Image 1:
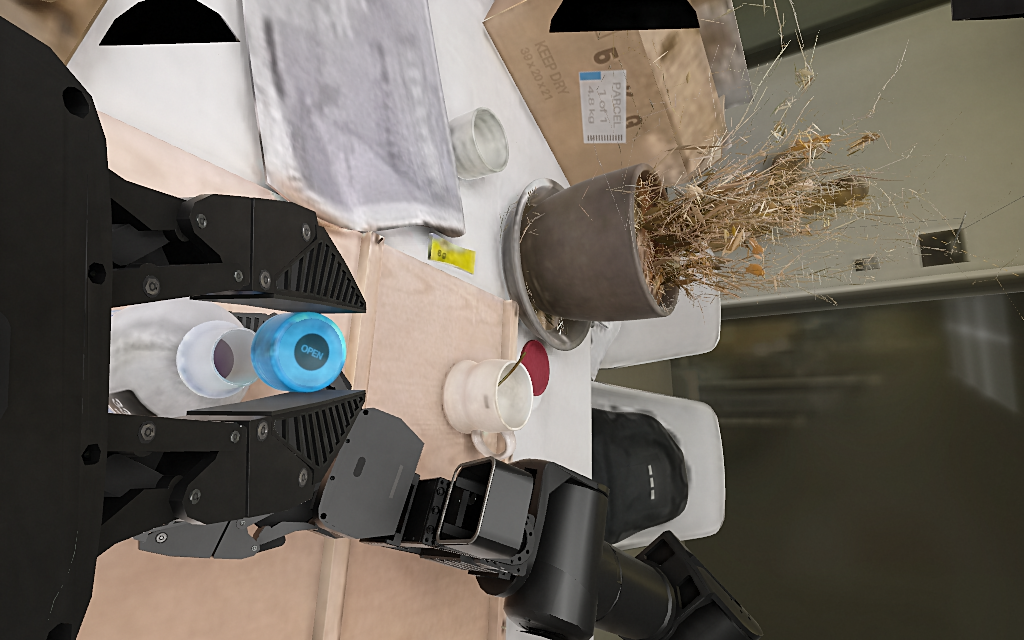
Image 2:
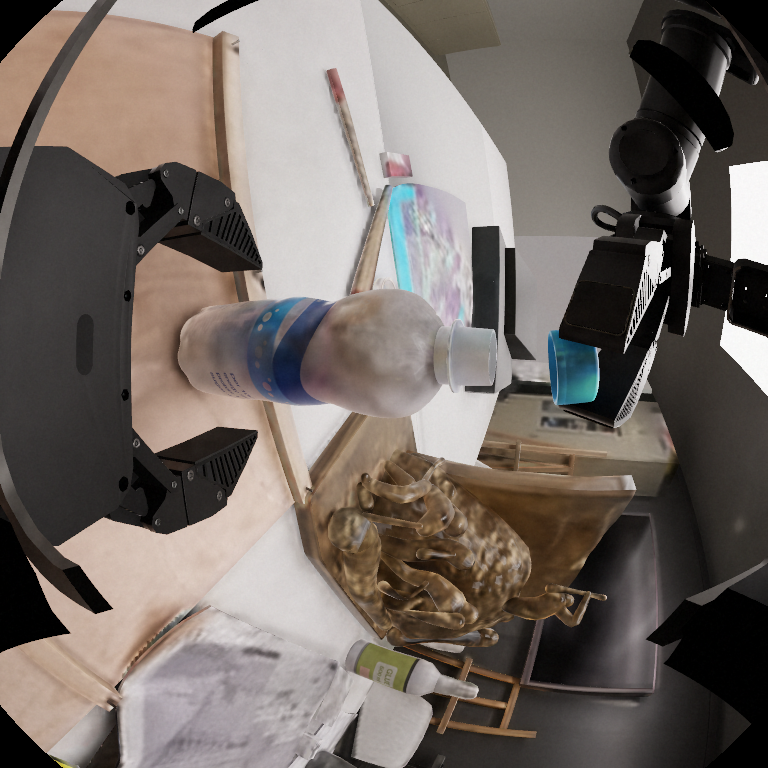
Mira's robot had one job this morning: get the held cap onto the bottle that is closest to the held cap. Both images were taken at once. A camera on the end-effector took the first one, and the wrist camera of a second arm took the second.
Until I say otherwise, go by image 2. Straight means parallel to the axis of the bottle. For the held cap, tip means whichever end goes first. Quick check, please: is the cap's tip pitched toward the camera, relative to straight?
Yes
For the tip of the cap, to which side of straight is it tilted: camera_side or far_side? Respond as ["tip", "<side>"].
["tip", "camera_side"]
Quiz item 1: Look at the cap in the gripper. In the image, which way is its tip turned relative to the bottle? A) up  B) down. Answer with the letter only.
B
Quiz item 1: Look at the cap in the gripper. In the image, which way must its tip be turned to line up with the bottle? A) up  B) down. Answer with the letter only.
A
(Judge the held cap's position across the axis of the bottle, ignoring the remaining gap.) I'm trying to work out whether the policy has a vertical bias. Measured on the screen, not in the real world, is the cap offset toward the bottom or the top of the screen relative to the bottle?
Bottom
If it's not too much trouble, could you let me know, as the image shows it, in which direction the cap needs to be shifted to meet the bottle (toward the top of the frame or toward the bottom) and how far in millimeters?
Toward the top of the frame, 3 mm
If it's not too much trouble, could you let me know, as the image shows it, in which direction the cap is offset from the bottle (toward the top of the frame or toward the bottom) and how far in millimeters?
Toward the bottom of the frame, 3 mm
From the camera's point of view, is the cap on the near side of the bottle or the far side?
The near side.
